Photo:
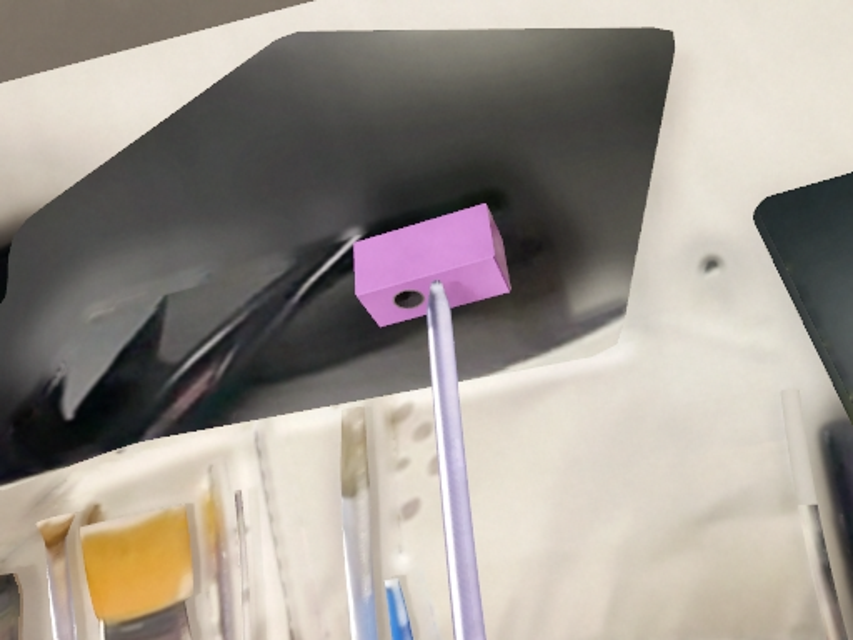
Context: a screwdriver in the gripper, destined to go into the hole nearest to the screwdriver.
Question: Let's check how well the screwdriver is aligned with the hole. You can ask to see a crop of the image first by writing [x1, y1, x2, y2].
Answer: [270, 170, 510, 410]
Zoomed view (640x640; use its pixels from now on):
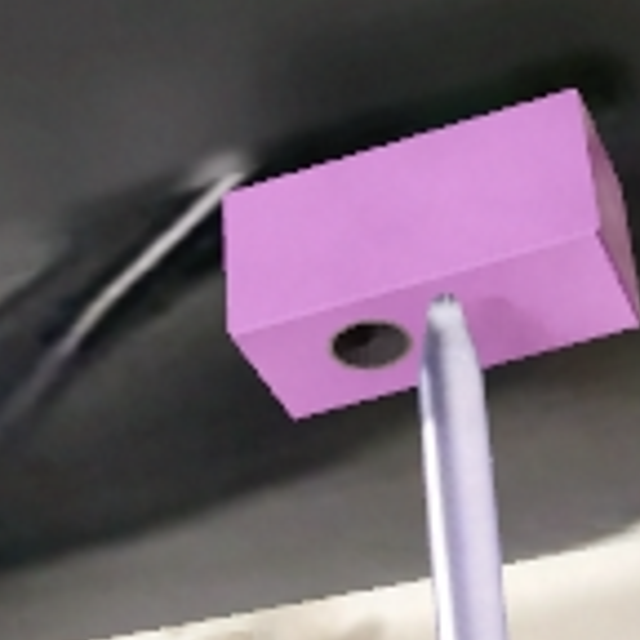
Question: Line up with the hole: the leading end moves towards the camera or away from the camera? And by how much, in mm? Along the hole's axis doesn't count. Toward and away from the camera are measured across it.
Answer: away, 11 mm
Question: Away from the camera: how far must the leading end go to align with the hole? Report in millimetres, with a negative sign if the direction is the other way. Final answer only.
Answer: 11
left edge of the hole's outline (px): [332, 348]
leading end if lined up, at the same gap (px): [373, 381]
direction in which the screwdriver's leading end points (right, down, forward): [-0.07, -0.83, 0.55]
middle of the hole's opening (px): [370, 345]
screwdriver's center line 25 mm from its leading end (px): [467, 567]
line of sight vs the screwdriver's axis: 54°
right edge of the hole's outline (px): [408, 341]
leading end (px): [443, 302]
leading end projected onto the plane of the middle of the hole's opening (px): [439, 264]
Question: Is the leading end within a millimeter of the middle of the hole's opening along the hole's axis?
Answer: no
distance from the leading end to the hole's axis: 12 mm
